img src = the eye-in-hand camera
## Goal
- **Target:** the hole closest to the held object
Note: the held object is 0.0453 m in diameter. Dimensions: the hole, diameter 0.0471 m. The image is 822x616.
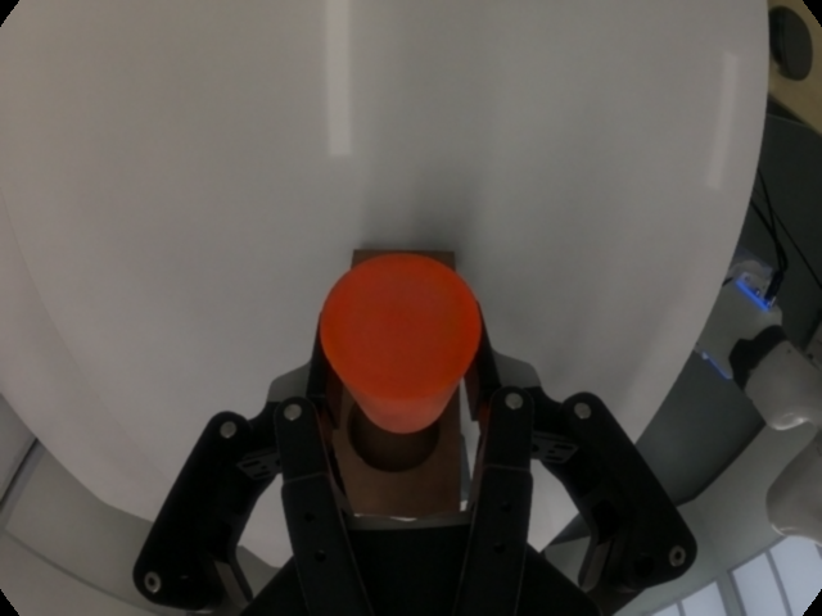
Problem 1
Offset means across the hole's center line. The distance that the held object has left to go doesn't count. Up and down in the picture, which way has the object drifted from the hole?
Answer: Up
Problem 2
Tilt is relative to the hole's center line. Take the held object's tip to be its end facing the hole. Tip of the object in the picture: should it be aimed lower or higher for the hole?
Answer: lower
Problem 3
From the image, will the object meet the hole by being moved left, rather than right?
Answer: Yes
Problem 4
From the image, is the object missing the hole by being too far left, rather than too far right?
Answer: No
